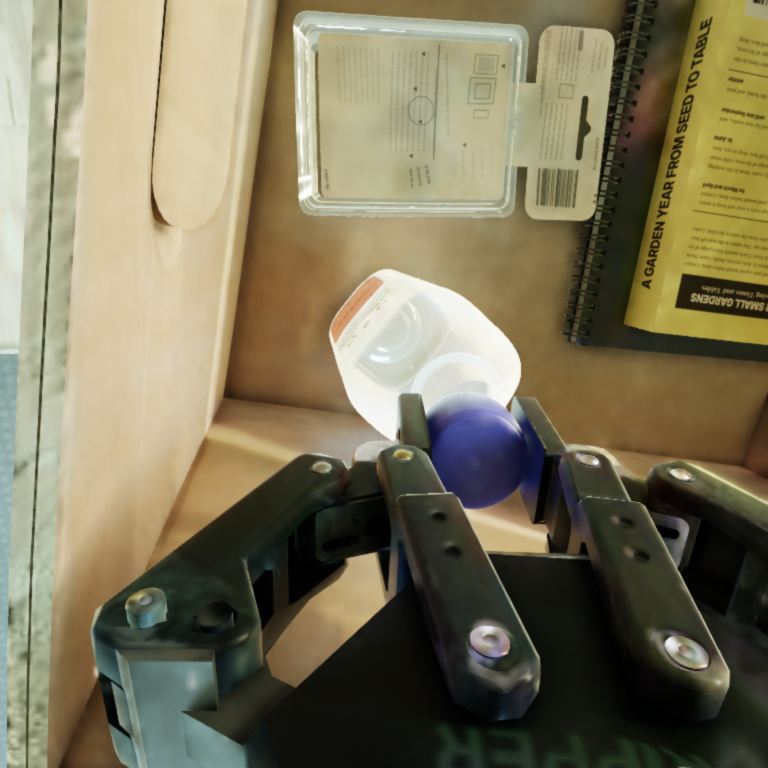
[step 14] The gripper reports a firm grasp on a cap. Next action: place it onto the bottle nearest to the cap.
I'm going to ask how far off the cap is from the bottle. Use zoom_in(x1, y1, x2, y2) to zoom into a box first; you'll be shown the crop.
zoom_in(370, 360, 530, 520)
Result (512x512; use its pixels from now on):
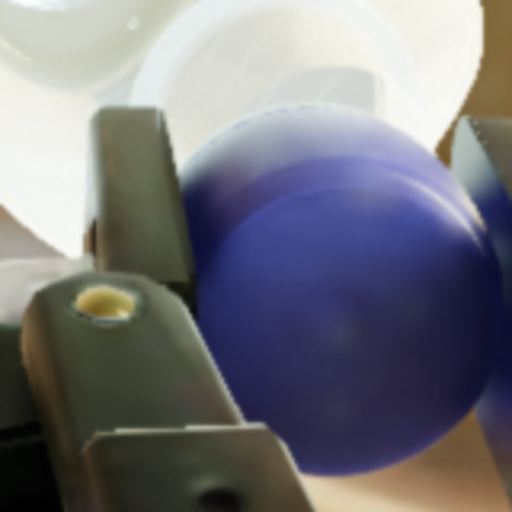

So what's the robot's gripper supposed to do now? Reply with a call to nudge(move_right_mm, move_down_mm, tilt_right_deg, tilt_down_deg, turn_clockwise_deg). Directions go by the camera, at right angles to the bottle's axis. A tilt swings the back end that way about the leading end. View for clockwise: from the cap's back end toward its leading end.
nudge(4.7, -4.2, 9, 3, 0)
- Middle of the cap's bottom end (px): (302, 246)
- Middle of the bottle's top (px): (327, 177)
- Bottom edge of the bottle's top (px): (322, 285)
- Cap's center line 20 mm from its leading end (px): (336, 320)
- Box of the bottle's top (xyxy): [215, 67, 437, 283]
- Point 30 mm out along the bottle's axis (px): (436, 289)
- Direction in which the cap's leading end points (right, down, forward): [0.00, -0.22, 0.98]

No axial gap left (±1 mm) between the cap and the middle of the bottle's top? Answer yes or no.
No
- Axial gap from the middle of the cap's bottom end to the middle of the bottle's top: 7.8 mm
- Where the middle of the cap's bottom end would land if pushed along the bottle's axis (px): (280, 219)
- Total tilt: 9°
